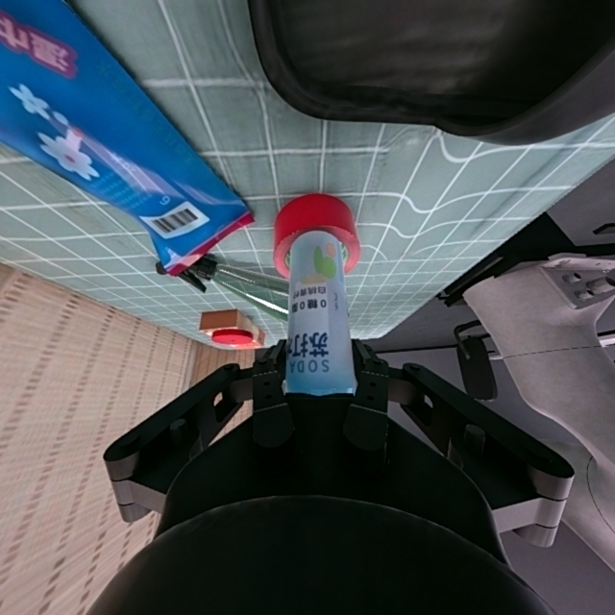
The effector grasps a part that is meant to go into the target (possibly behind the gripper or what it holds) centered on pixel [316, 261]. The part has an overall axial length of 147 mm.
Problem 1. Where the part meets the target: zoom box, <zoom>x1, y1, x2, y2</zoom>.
<zoom>110, 120, 450, 460</zoom>
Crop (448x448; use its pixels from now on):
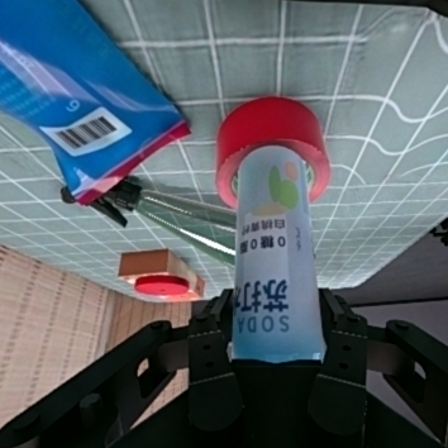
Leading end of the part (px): [271, 166]
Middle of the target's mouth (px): [273, 185]
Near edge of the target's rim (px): [269, 154]
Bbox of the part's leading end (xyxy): [243, 144, 300, 183]
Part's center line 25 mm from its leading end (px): [272, 193]
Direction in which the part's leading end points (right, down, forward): [-0.01, -0.92, 0.38]
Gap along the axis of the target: 4 mm
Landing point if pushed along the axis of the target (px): [271, 162]

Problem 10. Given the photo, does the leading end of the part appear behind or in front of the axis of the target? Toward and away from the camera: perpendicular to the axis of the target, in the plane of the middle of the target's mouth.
In front

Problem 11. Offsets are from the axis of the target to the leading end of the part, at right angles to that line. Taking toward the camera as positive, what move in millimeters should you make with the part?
-29 mm

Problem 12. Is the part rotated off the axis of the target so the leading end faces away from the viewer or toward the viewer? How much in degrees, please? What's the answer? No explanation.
1° toward

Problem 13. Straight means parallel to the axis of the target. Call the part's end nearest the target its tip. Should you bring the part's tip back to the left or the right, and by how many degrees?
The left, 4°

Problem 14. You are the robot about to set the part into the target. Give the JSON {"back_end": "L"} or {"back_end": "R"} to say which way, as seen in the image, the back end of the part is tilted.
{"back_end": "L"}
